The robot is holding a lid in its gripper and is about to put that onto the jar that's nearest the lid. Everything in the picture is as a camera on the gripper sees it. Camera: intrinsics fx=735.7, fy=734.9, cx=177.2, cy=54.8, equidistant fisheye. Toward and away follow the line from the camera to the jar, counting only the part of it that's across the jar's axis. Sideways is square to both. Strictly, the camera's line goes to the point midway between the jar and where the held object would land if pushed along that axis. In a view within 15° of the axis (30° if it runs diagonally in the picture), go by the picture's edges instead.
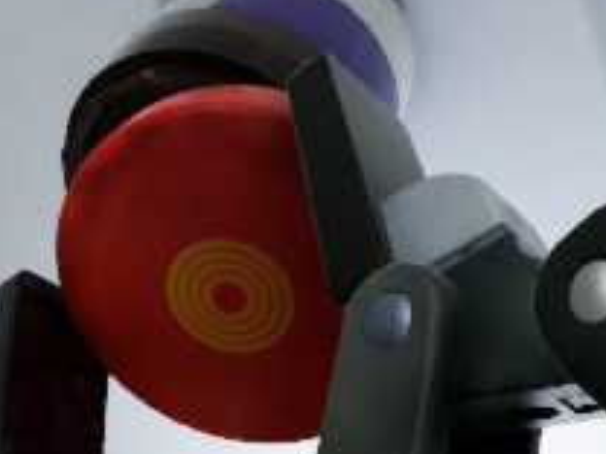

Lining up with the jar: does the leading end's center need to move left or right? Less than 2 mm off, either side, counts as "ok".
Left

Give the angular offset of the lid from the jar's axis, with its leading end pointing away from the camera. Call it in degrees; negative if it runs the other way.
+10

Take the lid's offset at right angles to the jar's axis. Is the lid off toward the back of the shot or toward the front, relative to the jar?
Toward the front

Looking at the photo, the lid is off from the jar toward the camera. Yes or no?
Yes

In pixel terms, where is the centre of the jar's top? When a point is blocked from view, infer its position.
(182, 212)

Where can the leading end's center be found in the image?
(248, 265)

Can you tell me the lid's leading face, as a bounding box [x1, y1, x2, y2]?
[80, 84, 438, 411]

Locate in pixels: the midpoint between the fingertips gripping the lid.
(182, 189)

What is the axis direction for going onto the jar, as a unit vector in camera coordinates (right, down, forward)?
[0.41, -0.36, 0.84]

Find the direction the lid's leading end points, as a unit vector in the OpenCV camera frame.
[0.36, -0.21, 0.91]

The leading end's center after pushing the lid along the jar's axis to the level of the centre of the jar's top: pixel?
(276, 215)

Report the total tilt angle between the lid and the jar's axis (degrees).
10°
